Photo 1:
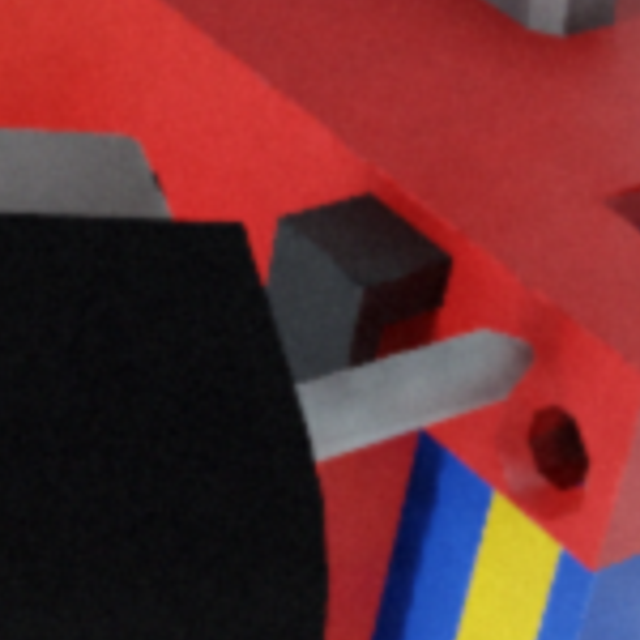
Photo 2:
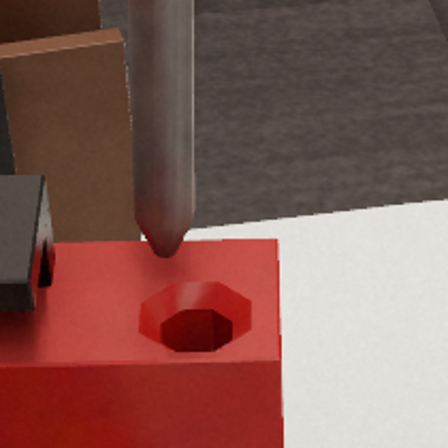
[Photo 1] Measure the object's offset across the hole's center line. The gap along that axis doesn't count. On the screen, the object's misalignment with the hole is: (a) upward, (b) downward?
(a) upward
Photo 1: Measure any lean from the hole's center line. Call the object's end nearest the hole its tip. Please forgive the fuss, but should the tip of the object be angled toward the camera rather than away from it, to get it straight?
Yes
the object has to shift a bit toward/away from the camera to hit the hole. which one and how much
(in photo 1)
away, 4.2 mm
